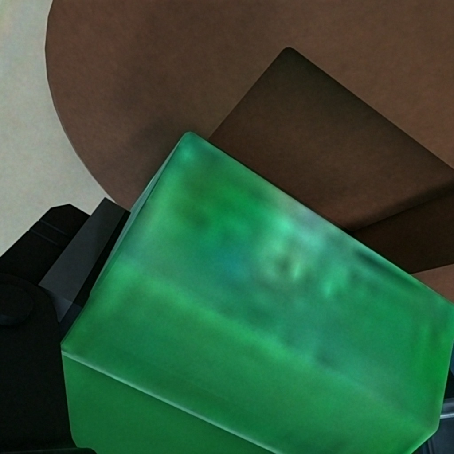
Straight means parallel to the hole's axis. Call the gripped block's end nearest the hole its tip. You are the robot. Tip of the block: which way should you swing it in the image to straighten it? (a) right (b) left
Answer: b
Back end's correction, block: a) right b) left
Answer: a
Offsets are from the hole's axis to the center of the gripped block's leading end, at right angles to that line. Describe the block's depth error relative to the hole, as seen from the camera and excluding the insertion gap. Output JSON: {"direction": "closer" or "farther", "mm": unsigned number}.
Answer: {"direction": "farther", "mm": 5.9}
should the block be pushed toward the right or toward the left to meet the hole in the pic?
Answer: toward the right
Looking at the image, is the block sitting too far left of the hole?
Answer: Yes
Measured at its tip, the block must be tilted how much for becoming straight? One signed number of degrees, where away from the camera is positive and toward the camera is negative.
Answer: +3°
